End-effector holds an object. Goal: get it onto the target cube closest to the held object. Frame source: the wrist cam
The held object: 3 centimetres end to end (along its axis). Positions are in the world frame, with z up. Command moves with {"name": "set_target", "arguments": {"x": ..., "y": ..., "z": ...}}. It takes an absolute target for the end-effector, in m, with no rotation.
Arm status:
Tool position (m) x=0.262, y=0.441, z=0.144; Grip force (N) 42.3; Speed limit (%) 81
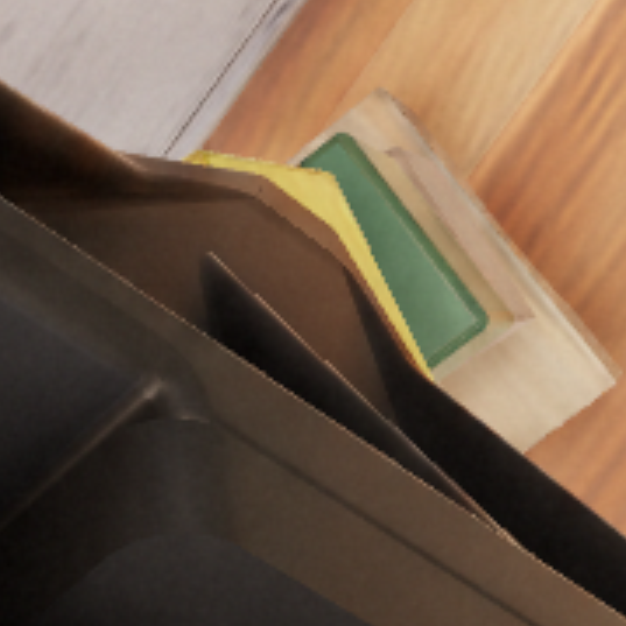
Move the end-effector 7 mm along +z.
{"name": "set_target", "arguments": {"x": 0.262, "y": 0.441, "z": 0.151}}
